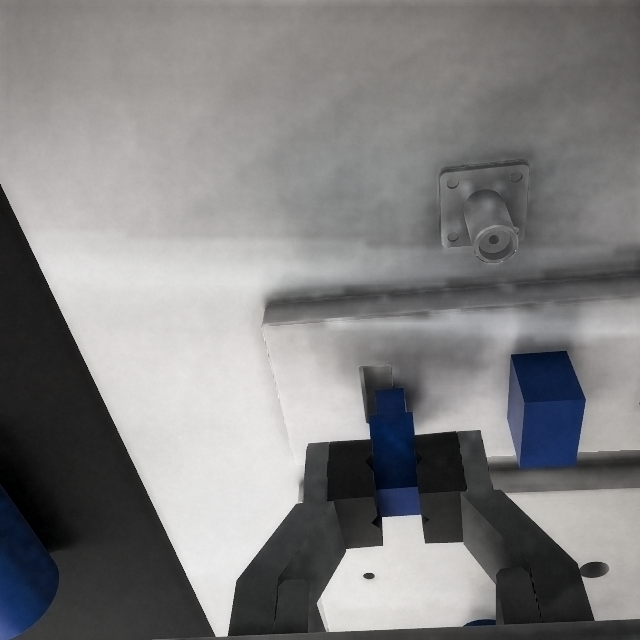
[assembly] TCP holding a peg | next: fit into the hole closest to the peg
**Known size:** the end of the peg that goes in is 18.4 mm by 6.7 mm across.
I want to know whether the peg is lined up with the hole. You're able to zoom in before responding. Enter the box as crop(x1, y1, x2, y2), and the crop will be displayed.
crop(270, 320, 520, 570)
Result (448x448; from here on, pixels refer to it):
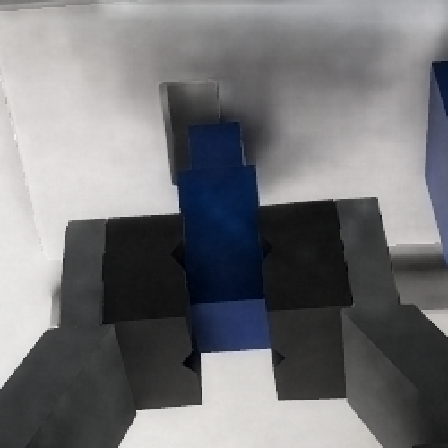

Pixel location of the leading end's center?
[221, 172]

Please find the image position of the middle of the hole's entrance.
[193, 135]

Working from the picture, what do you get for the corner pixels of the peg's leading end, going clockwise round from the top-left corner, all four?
[188, 126], [239, 121], [251, 215], [204, 219]

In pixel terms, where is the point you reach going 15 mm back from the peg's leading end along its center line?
[226, 259]

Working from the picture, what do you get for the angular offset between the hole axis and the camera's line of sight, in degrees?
44

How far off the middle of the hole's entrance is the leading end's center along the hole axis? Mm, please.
3 mm

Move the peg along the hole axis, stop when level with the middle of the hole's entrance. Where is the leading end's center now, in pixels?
[220, 158]

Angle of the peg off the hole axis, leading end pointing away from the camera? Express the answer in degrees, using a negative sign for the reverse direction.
0

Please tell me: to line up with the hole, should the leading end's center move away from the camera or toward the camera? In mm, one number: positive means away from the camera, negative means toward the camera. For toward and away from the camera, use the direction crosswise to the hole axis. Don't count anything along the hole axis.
-5

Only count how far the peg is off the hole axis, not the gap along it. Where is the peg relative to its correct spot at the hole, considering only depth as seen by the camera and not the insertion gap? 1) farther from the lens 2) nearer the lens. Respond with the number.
1

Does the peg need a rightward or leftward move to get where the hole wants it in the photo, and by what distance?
Leftward, 4 mm

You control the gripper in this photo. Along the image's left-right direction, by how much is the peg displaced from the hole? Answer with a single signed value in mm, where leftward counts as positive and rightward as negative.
-4 mm

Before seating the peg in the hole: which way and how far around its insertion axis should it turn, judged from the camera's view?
clockwise 2°

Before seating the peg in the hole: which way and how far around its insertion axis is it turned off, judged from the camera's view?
counterclockwise 2°

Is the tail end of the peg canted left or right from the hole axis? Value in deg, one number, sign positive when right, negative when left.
1

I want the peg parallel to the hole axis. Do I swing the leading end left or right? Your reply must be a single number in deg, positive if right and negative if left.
1

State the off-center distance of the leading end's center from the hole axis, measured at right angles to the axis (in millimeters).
6
